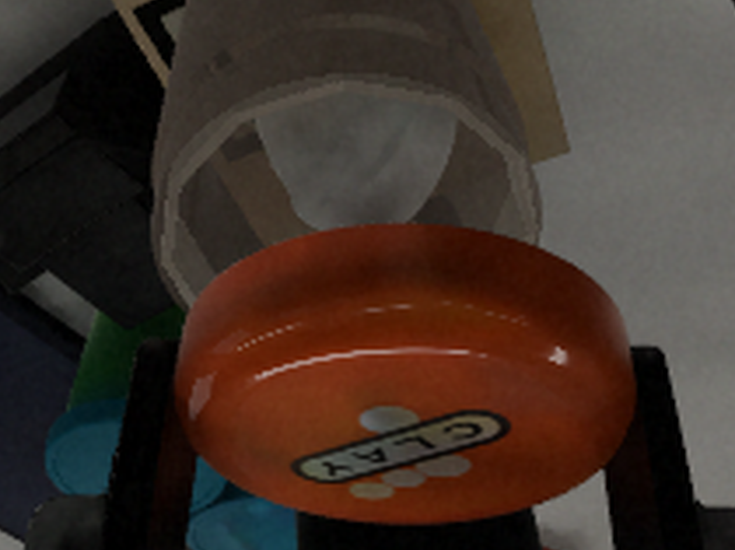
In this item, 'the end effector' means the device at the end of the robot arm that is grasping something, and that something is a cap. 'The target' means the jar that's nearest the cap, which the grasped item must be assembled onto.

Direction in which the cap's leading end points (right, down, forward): [0.03, -0.81, 0.59]

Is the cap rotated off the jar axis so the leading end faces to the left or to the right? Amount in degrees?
8° right

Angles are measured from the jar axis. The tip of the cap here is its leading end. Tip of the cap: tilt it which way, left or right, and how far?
8° to the left
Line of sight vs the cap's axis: 59°
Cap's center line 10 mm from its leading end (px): [404, 421]
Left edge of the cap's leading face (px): [190, 369]

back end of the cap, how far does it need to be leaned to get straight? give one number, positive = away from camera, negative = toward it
-8°
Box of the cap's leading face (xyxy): [182, 219, 627, 460]

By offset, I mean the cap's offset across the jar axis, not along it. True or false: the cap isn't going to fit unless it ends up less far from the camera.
True

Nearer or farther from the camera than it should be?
farther
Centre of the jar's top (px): [351, 247]
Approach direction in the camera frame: [-0.10, -0.71, 0.69]
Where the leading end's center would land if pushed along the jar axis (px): [392, 283]
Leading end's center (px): [405, 367]
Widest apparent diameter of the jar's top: 375 px
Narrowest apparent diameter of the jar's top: 281 px
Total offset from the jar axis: 11.9 mm
